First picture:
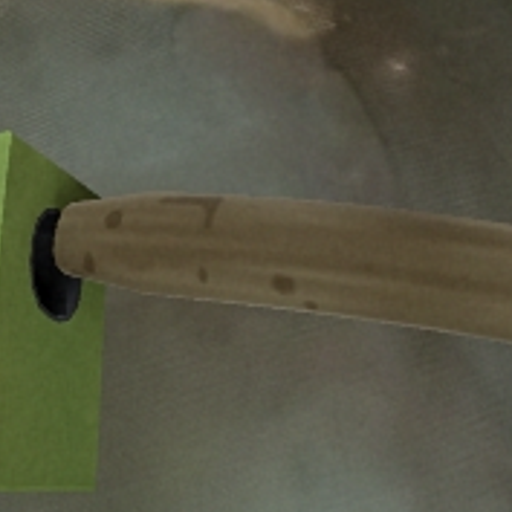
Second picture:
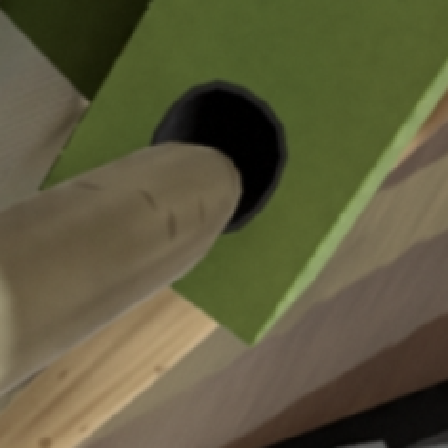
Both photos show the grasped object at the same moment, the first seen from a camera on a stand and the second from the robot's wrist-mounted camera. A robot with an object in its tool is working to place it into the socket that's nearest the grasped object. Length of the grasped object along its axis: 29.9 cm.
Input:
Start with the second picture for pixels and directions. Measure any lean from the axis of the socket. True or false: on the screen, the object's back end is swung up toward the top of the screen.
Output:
True

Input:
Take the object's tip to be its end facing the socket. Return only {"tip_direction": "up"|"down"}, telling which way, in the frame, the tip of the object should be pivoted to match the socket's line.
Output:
{"tip_direction": "up"}

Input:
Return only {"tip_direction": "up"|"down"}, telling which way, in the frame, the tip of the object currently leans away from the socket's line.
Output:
{"tip_direction": "down"}

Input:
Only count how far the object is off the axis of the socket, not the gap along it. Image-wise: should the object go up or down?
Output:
Up

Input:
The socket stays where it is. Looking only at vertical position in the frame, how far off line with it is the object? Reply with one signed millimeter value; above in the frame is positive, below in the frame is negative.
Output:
-5 mm

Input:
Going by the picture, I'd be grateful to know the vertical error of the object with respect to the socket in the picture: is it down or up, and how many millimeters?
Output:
Down, 5 mm

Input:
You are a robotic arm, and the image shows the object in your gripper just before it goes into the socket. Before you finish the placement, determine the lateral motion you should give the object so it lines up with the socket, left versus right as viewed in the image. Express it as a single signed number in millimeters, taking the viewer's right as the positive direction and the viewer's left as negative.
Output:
+2 mm

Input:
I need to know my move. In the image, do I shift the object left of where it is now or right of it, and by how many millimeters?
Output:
Right of it, 2 mm

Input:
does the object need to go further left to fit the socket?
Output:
no

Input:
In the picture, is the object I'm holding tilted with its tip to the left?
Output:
Yes
